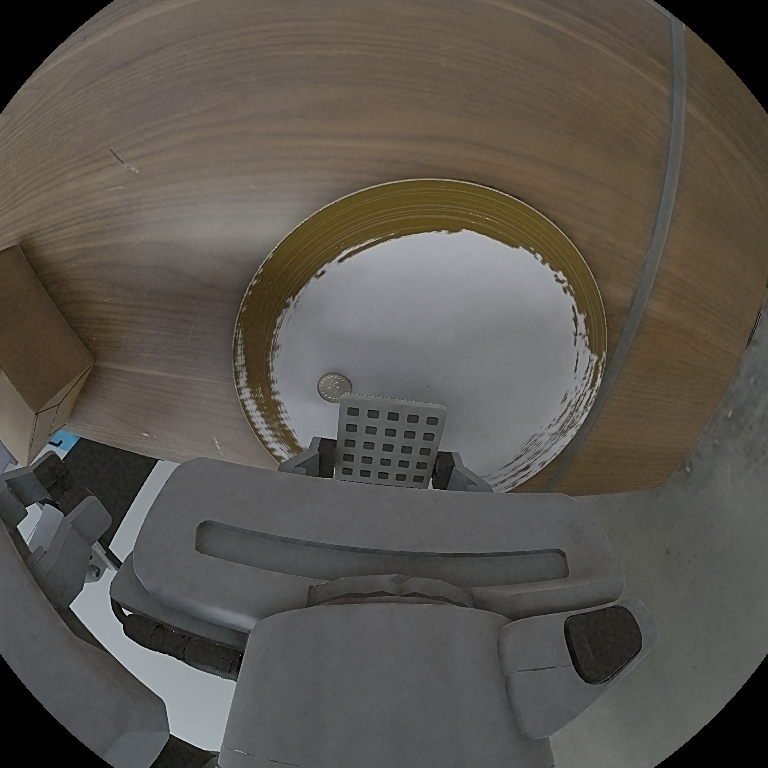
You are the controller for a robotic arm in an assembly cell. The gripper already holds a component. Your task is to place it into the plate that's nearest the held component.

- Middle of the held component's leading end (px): (384, 457)
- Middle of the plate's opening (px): (430, 396)
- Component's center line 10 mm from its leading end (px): (384, 466)
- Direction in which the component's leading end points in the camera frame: [0.00, -0.38, 0.92]
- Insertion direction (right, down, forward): [0.00, -0.53, 0.85]
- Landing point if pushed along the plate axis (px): (384, 423)
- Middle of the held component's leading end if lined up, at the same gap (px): (437, 428)
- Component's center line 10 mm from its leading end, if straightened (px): (384, 469)
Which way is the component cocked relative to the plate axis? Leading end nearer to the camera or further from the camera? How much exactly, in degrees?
10° further
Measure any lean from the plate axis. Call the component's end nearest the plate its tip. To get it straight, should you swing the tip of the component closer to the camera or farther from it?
closer
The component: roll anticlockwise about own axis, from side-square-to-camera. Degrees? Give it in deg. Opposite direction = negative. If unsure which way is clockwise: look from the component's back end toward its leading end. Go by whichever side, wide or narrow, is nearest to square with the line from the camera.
-8
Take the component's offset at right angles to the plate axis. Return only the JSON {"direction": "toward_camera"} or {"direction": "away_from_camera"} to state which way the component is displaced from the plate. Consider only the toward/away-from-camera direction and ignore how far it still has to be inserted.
{"direction": "away_from_camera"}
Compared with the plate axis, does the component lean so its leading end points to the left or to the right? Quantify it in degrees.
1° left
